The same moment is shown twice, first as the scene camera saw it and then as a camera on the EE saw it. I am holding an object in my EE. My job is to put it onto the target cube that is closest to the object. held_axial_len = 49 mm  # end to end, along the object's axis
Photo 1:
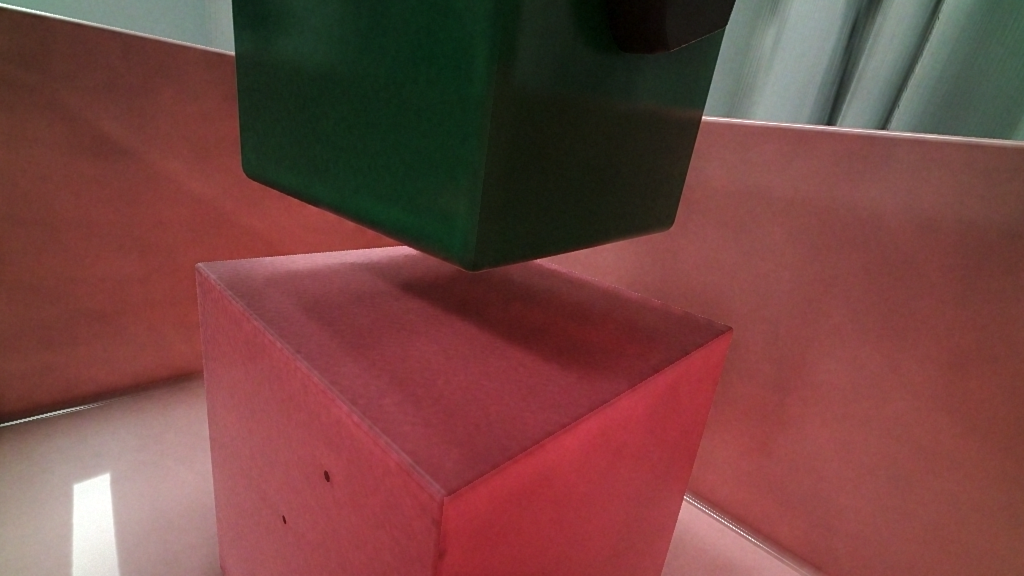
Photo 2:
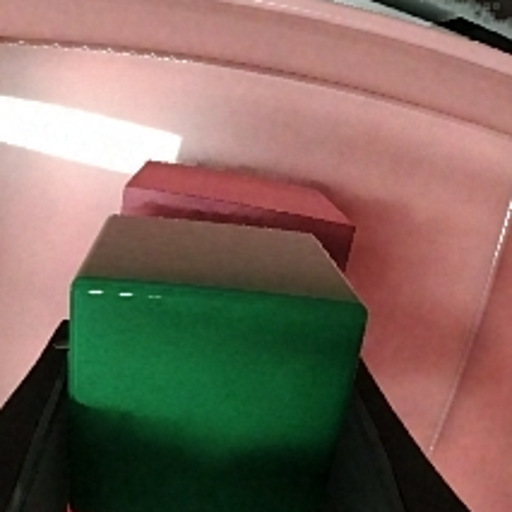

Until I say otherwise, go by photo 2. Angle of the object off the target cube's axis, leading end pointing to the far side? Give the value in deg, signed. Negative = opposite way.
-1.9
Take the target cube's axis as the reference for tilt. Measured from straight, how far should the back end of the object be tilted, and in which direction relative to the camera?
1.9°, toward the camera
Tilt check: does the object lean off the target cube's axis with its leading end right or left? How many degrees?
1.1 degrees left
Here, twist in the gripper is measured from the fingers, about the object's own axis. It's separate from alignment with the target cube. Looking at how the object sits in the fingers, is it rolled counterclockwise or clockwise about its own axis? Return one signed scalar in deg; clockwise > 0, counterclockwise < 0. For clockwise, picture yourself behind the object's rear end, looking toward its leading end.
-0.3
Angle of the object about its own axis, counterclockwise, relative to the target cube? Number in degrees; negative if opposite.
3.7
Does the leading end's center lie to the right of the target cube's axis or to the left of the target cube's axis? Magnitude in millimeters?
5 mm left
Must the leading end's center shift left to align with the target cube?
No
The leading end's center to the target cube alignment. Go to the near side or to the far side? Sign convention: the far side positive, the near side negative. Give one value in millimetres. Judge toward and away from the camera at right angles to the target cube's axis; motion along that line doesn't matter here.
3
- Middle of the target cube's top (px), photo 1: (473, 294)
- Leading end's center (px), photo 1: (469, 208)
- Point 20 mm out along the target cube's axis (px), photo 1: (490, 160)
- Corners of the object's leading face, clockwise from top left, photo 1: (237, 179), (469, 180), (675, 234), (471, 281)
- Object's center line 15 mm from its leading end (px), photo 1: (481, 106)
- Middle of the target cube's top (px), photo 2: (221, 313)
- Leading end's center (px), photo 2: (202, 317)
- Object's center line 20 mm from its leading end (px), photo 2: (204, 352)
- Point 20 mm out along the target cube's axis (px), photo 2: (224, 341)
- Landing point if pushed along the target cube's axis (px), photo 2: (202, 301)
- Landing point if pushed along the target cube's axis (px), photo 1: (461, 282)
